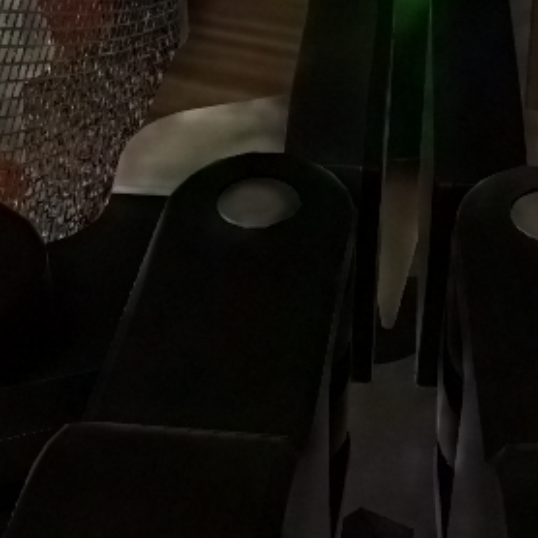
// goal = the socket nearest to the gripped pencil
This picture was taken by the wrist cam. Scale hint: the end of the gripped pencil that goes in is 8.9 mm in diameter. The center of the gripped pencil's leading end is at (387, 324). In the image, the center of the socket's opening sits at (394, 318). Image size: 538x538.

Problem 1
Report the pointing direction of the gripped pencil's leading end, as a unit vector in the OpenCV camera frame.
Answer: [-0.04, 0.82, 0.57]

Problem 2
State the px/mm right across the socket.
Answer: 9.0

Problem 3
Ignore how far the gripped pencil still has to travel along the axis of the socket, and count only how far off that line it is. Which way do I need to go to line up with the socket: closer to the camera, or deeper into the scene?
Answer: Deeper into the scene.

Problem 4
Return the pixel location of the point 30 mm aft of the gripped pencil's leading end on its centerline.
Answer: (400, 91)

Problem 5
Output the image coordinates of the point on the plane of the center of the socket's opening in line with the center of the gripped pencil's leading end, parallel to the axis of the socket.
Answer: (397, 342)

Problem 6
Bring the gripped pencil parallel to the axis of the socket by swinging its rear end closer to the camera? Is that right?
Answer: No

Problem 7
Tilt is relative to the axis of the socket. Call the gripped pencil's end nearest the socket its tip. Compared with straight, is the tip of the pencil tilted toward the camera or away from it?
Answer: The tip is tilted 8° away from the camera.

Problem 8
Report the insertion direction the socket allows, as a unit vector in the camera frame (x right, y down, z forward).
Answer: [0.36, 0.78, 0.52]

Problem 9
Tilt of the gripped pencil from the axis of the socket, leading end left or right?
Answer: Left

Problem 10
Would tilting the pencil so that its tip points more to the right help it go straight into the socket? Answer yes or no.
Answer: yes

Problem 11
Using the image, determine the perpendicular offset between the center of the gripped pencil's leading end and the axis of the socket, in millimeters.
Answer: 4.0 mm
